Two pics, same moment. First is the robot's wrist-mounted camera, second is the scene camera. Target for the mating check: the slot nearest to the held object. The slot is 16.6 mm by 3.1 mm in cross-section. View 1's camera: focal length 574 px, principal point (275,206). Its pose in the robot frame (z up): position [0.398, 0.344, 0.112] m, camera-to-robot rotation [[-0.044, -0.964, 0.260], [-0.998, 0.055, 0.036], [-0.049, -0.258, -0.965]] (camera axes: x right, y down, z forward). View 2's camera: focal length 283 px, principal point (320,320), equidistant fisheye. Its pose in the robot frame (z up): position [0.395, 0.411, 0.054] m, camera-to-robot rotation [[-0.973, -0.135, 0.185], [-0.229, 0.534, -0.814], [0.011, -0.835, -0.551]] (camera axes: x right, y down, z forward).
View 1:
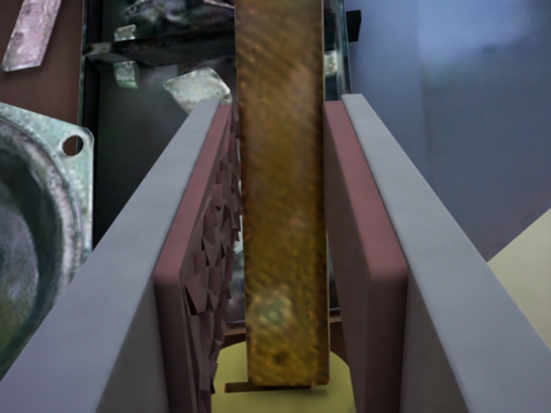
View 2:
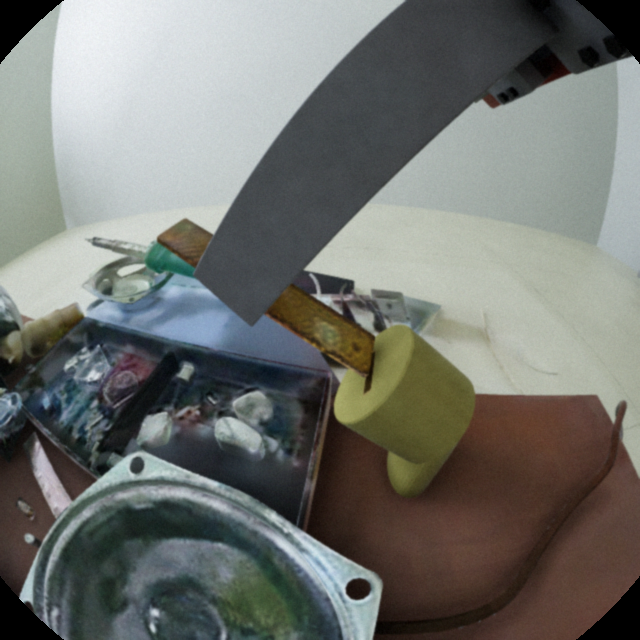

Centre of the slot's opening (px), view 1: (267,385)
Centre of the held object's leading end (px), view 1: (288,386)
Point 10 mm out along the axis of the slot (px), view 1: (264,340)
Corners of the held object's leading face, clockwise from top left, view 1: (249,380), (329,386), (328,392), (247,386)
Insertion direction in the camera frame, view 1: [0.06, 0.94, 0.33]
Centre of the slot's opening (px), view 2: (369,371)
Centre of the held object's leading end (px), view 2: (372,357)
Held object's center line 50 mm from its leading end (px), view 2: (227,266)
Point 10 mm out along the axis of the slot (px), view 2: (342,352)
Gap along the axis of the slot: 0.0009 m
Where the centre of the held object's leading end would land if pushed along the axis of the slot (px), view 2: (374,359)
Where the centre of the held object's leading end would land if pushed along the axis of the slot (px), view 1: (288,390)

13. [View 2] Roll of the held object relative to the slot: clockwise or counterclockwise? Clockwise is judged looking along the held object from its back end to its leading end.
Clockwise

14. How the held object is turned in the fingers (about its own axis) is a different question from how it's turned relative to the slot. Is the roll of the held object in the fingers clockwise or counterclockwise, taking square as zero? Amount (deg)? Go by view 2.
Clockwise, 10 degrees

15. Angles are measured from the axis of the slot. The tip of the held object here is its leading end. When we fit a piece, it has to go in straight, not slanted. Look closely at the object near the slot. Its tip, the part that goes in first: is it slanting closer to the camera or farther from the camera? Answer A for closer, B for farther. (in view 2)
A

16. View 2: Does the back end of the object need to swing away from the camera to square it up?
No

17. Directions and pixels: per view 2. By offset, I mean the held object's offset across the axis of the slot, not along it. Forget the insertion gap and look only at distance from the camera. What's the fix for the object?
Move it toward the camera.

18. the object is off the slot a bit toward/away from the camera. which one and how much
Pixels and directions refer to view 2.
away, 2.2 mm

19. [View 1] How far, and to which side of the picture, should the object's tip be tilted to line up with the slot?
2° to the right

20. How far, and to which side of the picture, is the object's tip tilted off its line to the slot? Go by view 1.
2° to the left

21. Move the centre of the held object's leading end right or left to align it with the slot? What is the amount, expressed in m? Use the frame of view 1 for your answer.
Left, 0.0038 m

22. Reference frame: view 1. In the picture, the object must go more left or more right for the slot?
More left

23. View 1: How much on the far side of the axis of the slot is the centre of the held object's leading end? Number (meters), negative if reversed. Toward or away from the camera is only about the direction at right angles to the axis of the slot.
-0.0019

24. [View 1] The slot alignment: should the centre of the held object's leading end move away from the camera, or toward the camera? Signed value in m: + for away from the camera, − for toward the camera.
0.0019
